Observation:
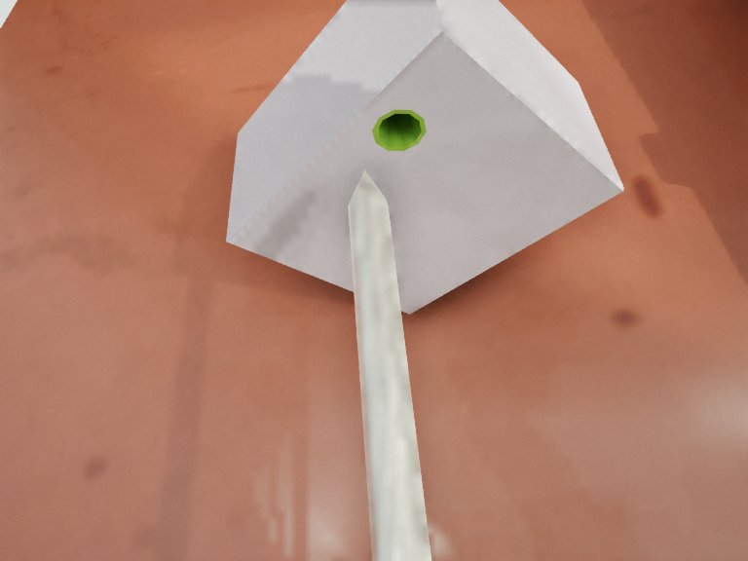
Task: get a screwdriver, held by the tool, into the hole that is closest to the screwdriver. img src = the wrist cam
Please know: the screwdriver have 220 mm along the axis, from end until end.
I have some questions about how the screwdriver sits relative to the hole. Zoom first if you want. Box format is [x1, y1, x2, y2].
[170, 40, 520, 390]
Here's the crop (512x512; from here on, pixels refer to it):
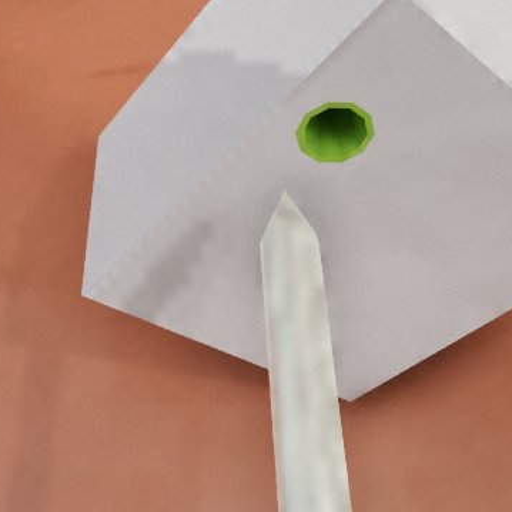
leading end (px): [284, 190]
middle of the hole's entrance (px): [335, 133]
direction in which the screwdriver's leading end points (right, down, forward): [-0.08, -0.84, 0.54]
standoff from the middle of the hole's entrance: 0.0085 m
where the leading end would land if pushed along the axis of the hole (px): [279, 122]

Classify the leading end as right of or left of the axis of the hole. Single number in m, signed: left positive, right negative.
0.0050

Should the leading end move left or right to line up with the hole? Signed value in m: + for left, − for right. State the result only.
-0.0050

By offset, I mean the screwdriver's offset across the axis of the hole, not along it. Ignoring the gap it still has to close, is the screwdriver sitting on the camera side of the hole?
Yes

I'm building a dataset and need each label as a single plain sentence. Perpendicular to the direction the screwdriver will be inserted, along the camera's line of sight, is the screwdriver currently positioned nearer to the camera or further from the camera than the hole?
It is positioned nearer to the camera.

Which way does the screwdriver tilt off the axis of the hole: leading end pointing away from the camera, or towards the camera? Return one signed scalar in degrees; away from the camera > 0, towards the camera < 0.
0

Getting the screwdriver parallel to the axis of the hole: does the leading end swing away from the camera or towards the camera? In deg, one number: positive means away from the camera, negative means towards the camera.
0

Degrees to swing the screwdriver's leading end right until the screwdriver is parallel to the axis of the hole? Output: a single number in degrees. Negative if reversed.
1

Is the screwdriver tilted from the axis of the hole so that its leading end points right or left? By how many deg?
left, 1 degree
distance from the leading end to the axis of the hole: 0.0054 m
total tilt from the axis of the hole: 1 degree
